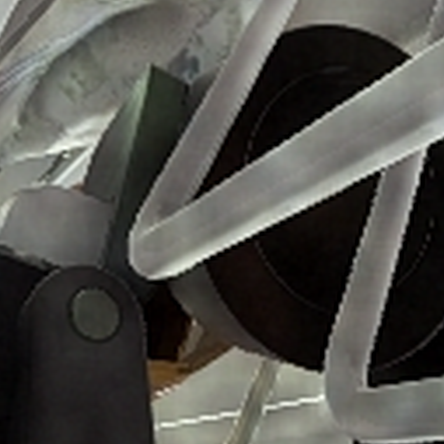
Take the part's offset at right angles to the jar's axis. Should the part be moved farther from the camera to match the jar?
No

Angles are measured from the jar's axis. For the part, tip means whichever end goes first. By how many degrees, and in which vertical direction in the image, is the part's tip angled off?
11° up

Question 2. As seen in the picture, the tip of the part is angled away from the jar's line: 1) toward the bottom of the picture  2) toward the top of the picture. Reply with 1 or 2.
2

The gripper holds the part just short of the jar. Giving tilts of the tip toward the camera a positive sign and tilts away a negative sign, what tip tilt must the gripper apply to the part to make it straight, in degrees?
+12°
